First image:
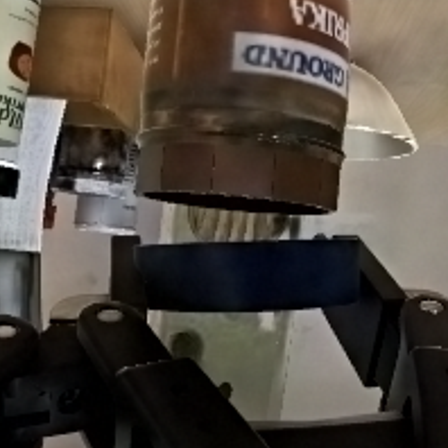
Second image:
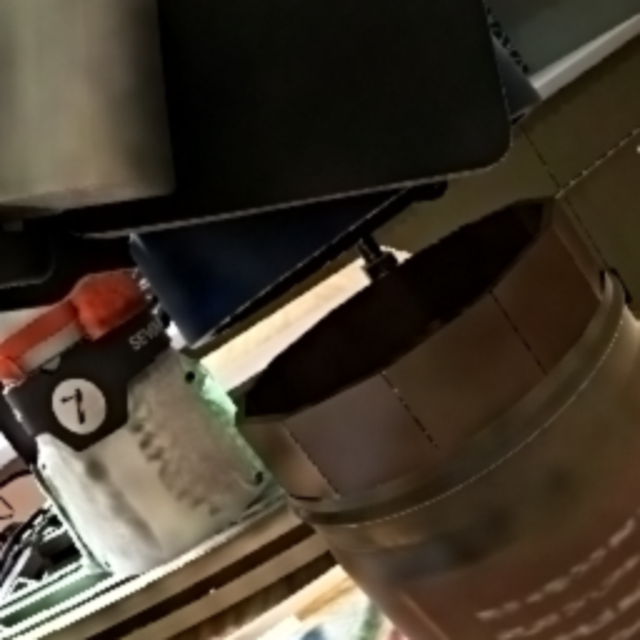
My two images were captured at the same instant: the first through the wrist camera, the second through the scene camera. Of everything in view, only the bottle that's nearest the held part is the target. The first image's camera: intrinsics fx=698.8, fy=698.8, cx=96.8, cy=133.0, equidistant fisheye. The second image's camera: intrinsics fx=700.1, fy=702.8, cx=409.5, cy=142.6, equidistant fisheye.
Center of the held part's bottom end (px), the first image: x=246, y=243
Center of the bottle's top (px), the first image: x=234, y=205
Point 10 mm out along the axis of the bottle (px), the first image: x=229, y=251
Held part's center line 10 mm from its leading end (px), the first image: x=247, y=288
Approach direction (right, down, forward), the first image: [0.12, -0.98, 0.14]
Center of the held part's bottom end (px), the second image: x=369, y=227
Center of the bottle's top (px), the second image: x=389, y=302
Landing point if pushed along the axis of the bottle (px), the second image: x=406, y=283
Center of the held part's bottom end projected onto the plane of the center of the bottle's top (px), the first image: x=250, y=208

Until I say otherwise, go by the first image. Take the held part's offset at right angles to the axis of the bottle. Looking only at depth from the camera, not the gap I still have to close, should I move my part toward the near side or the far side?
Toward the near side.

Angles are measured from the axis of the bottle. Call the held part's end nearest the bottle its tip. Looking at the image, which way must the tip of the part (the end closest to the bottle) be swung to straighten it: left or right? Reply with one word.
right

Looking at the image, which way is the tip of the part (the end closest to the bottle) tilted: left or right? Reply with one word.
left

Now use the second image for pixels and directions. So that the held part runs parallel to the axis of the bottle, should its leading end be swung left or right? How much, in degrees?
Left, 2°

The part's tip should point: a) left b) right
a
